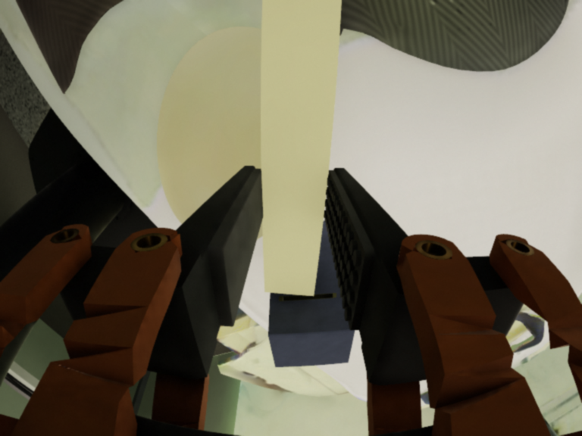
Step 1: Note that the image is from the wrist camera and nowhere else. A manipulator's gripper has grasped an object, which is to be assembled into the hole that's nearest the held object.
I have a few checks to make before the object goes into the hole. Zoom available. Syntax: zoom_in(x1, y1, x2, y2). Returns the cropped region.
zoom_in(170, 140, 390, 360)
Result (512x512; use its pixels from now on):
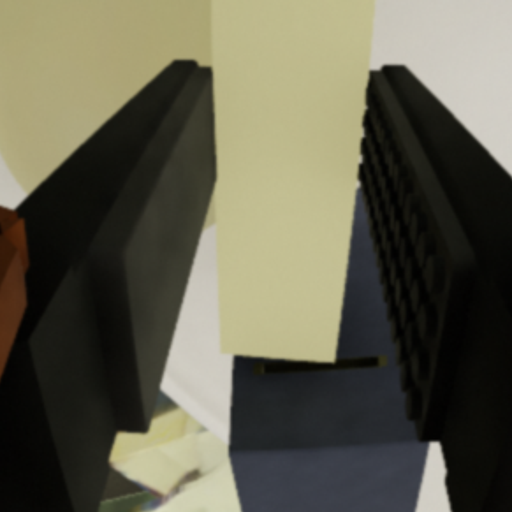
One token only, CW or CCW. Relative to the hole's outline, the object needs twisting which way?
CCW
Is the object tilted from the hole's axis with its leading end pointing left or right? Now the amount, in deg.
Left, 5°
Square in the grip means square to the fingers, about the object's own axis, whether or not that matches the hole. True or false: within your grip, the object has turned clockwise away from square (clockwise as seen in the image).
True
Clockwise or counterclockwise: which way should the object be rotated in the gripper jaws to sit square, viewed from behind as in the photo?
Counterclockwise
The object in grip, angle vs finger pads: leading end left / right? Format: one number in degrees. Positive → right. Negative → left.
-1
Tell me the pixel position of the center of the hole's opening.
[320, 365]
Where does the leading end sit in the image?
[277, 356]
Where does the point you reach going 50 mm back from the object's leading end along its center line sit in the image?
[286, 158]
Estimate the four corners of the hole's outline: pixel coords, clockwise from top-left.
[262, 363], [378, 356], [379, 366], [262, 373]
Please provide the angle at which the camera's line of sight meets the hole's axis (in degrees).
41°
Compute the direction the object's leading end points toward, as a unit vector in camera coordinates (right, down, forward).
[-0.03, 0.84, 0.54]
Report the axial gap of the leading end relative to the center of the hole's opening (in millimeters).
5 mm
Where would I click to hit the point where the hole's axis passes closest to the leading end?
[320, 349]
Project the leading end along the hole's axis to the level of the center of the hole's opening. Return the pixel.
[279, 372]
